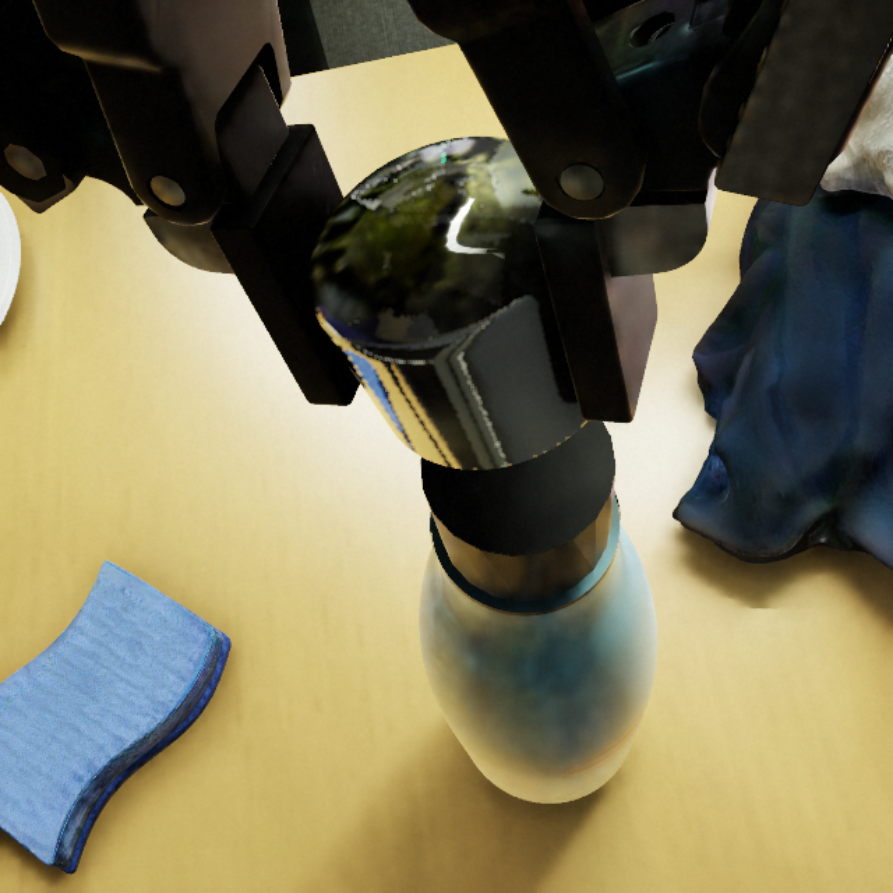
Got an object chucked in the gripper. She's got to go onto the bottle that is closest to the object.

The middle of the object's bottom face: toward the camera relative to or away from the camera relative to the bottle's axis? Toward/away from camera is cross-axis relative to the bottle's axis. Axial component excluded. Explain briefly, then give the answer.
Leading end at [497, 363], bottle at [517, 462]
Gap along the axis ≈ 21.3 mm
Pushed straight on, it lands at [505, 422]
Its miss has a component of 41.3 px away from the camera
Scale that way ≈ 5.24 px/mm
Offset = 41.3 / 5.24 = 7.9 mm
Answer: away
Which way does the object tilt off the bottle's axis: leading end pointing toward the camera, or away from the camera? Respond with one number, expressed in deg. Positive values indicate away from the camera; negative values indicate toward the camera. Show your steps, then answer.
Leading end at [497, 363]
30 mm back along its center line: [433, 233]
If it were straight, that would be at [482, 252]
The difference has a component of 30.3 px away from the camera
At about 6.3 px/mm, that's 30.3 / 6.3 = 4.8 mm
Its top leans asin(4.8 / 30) = 9° that way, so its leading end points toward the camera
Answer: -9
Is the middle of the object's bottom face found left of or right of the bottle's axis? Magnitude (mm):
left, 1.2 mm
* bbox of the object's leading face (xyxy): [382, 267, 621, 471]
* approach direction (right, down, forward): [0.11, 0.41, 0.91]
